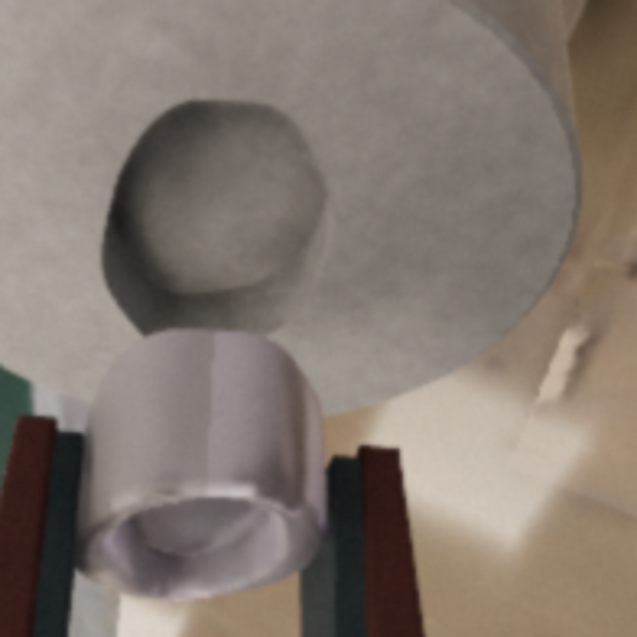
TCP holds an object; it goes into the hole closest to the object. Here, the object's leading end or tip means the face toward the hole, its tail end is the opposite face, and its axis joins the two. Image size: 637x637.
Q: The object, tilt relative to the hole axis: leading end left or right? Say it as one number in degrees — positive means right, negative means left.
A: -1
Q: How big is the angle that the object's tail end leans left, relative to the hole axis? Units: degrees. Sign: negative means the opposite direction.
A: -1
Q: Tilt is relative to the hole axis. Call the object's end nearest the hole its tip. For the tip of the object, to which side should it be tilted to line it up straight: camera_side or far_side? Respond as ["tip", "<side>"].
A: ["tip", "far_side"]
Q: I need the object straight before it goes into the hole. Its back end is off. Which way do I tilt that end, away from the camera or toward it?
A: Toward the camera.
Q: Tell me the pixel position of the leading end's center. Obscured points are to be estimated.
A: (201, 431)
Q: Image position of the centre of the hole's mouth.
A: (214, 246)
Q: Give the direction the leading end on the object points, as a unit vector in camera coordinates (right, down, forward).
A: [0.07, -0.93, 0.36]
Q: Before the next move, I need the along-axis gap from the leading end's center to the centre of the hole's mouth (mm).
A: 28
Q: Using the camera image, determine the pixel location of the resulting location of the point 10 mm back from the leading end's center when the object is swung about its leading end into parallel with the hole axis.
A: (196, 505)
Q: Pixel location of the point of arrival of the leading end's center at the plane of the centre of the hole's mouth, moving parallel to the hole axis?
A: (213, 245)
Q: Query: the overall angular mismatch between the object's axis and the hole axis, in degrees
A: 6
